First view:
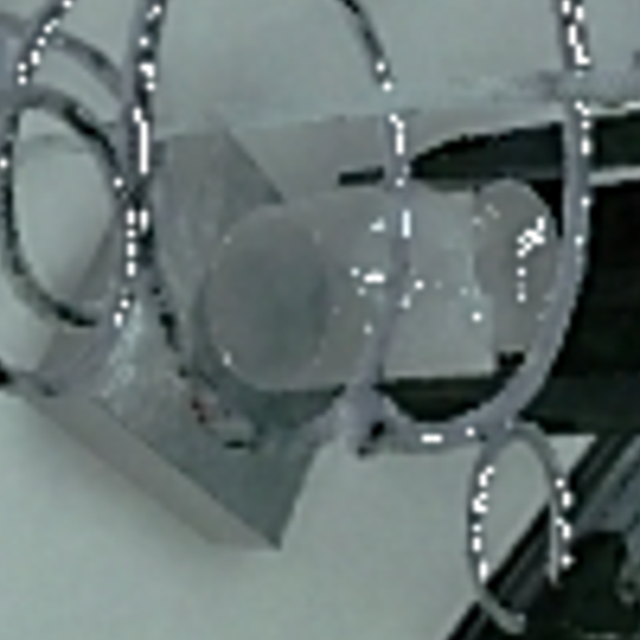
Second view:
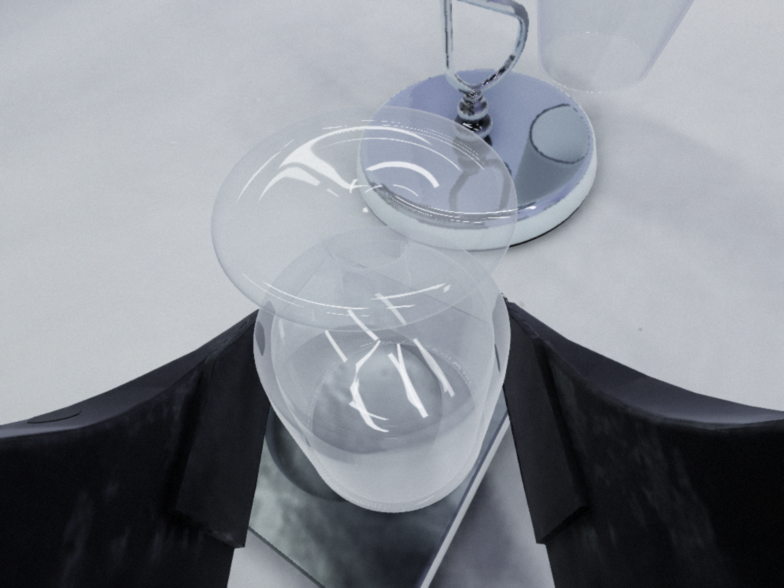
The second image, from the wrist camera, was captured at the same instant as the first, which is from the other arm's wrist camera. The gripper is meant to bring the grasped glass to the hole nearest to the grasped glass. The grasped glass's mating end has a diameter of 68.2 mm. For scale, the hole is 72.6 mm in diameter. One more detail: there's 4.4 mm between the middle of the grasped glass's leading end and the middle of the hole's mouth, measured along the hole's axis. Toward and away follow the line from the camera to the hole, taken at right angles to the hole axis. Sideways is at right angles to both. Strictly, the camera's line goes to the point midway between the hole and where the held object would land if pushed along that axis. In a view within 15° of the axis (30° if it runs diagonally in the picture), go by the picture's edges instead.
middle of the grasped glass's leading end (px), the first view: [273, 298]
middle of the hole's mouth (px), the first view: [249, 347]
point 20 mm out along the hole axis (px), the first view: [288, 346]
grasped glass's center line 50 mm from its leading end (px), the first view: [372, 284]
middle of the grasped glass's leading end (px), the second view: [393, 415]
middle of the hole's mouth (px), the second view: [351, 403]
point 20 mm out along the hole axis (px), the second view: [340, 385]
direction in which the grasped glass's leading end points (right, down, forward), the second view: [0.05, 0.58, 0.81]
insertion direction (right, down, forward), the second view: [0.13, 0.53, 0.84]
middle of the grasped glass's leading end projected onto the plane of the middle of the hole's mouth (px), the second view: [395, 419]
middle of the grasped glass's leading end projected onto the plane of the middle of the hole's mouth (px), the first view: [265, 299]

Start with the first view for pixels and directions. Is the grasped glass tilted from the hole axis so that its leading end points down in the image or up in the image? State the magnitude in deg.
down, 4°

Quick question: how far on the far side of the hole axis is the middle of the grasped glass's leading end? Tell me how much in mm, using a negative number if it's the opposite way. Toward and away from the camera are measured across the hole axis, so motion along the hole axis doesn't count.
7.6

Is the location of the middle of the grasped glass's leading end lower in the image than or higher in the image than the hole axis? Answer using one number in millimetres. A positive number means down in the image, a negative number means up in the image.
-17.6

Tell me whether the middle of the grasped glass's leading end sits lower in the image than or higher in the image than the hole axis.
higher

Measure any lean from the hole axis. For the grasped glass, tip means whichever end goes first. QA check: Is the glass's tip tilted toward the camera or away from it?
The tip is tilted 3° away from the camera.

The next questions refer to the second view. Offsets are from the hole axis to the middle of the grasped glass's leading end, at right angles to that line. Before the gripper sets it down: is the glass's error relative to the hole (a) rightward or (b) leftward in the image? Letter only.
a

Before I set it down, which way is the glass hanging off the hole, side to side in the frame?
Right
